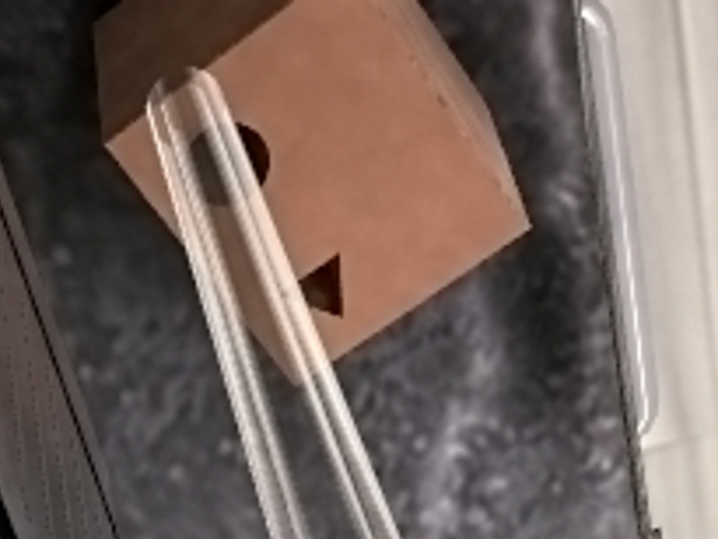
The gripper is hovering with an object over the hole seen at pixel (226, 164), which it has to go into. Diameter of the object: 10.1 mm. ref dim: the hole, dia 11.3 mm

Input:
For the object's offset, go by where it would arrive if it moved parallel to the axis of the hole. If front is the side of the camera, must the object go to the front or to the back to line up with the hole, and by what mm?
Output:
To the back, 9.1 mm.
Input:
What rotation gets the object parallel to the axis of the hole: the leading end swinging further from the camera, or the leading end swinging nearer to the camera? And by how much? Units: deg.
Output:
6.9 deg nearer
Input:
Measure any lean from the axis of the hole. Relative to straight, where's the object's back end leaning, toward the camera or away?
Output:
It's leaning toward the camera.
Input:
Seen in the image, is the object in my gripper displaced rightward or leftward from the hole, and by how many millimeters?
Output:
Leftward, 4.1 mm
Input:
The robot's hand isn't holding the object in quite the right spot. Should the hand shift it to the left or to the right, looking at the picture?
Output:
It should shift it to the right.
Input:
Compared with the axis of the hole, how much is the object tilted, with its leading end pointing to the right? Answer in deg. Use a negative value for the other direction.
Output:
-3.3
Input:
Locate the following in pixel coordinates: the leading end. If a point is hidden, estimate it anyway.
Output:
(185, 107)
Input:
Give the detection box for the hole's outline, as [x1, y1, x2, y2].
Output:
[183, 122, 269, 205]
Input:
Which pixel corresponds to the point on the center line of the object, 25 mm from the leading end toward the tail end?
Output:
(205, 164)
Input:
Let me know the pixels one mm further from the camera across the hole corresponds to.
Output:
7.2
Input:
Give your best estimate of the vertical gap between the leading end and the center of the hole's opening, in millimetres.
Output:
0.8
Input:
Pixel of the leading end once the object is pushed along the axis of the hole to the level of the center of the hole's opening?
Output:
(185, 105)
